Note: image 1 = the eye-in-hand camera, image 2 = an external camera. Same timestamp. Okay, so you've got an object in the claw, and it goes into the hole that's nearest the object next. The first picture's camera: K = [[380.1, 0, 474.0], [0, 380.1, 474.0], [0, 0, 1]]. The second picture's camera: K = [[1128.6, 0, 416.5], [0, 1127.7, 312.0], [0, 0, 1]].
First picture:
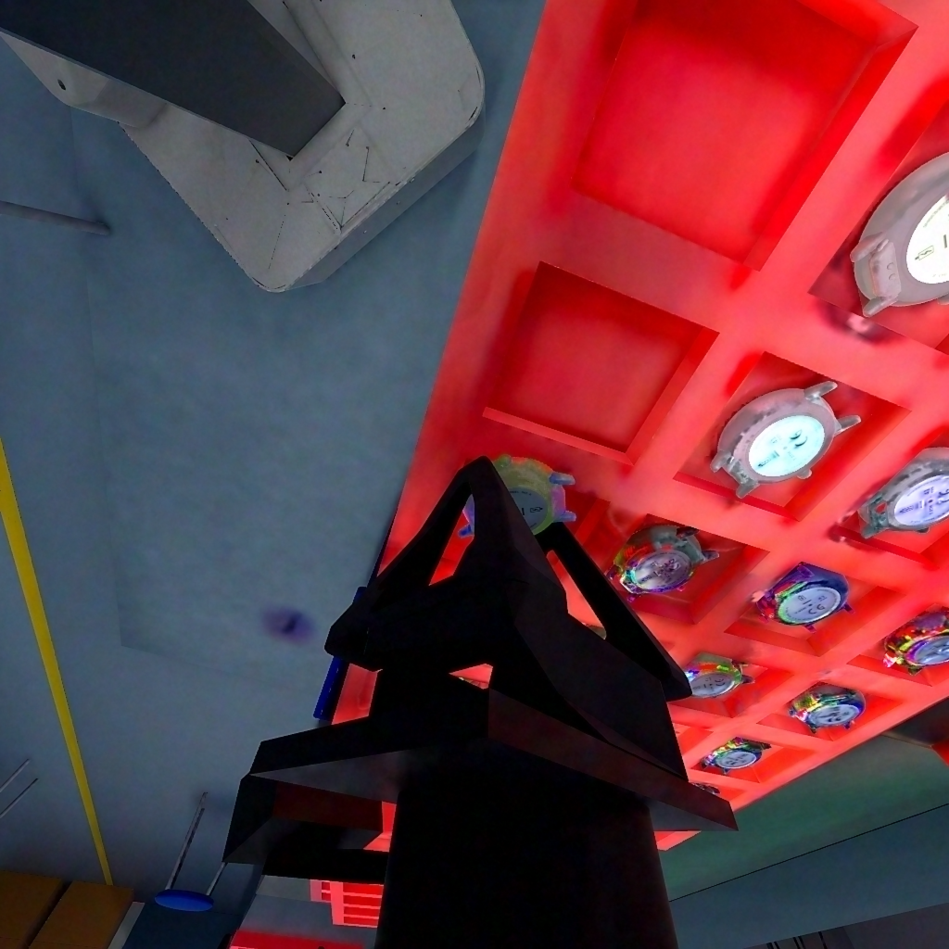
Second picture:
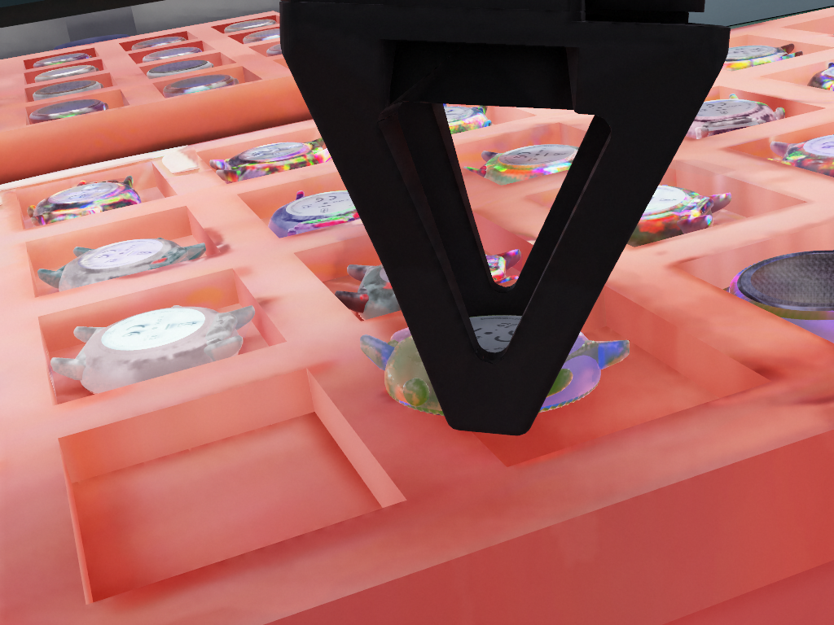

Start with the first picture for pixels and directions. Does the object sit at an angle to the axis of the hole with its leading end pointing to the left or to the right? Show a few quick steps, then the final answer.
Leading end at [511, 494]
10 mm back along its center line: [513, 511]
If it were straight, that would be at [512, 508]
The difference has a component of 0.9 px to the right
At about 2.48 px/mm, that's 0.9 / 2.48 = 0.4 mm
Its rear end leans asin(0.4 / 10) = 2° that way, so its leading end points to the left
So: left

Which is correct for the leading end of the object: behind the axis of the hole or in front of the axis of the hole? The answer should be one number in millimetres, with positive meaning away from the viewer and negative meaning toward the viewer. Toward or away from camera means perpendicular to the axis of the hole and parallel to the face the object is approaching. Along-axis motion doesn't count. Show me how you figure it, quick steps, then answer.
The first picture: leading end at [511, 494], hole at [515, 529]
The second picture: leading end at [492, 386], hole at [562, 361]
Let g be the gap along the axis, d the offset away from the first picture's camera, and s the offset to the right in the first picture
s ≈ -0.5 mm
In the first picture it looks -15.0 mm out along the axis: 0.64 g + 0.77 d = -15.0
In the second picture it looks -3.6 mm out along the axis: 0.91 g + 0.33 d + 0.26 s = -3.6
Solving: g = 4.7 mm, d = -23.3 mm
So: -23.3

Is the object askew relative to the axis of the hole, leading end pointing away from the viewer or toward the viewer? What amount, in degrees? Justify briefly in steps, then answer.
If it were straight, the object would be seen about 35° from end-on
It's seen about 43° from end-on
Its rear end leans 43 - 35 = 8° away from the viewer, so its leading end points toward the viewer
So: 8° toward

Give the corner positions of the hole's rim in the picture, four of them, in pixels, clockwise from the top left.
[466, 456], [611, 501], [555, 588], [429, 554]

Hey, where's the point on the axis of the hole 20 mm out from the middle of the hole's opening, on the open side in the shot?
[518, 560]

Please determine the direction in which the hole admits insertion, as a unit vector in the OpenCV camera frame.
[0.03, -0.52, 0.85]

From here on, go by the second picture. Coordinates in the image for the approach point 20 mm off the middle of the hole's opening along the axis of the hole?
[553, 275]

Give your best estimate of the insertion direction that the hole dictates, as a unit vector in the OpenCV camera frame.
[0.14, 0.92, 0.37]

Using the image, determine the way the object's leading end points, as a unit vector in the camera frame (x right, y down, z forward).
[0.06, 0.97, 0.25]

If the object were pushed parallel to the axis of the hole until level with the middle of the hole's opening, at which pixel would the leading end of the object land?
[495, 407]

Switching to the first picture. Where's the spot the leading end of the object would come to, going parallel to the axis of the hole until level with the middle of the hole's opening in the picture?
[510, 488]

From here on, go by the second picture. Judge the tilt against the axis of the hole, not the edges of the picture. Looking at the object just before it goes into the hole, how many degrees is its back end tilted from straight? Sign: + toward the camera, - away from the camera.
-8°

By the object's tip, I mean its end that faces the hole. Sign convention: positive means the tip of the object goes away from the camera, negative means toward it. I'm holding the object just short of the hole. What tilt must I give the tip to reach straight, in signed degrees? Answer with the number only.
8

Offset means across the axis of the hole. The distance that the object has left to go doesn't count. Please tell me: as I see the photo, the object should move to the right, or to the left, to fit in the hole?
To the right

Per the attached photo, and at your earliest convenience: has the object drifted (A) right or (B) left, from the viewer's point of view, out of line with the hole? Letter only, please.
B
